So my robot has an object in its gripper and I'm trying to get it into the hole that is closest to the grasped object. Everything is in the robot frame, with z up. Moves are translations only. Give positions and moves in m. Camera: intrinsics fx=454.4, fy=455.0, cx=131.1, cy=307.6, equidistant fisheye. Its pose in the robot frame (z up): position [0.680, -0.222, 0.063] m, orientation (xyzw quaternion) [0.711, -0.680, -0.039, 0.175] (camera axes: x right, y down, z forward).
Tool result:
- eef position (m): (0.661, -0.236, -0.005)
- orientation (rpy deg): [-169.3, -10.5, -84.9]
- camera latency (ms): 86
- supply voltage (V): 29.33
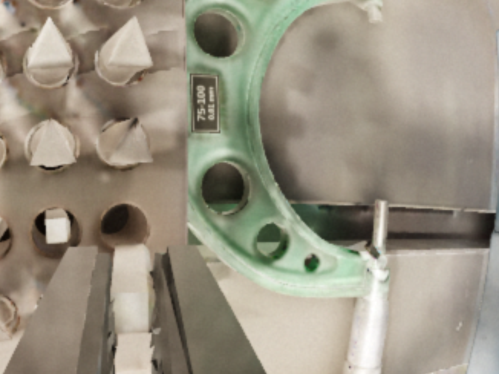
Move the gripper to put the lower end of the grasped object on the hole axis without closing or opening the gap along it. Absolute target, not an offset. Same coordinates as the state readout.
(0.663, -0.239, -0.005)
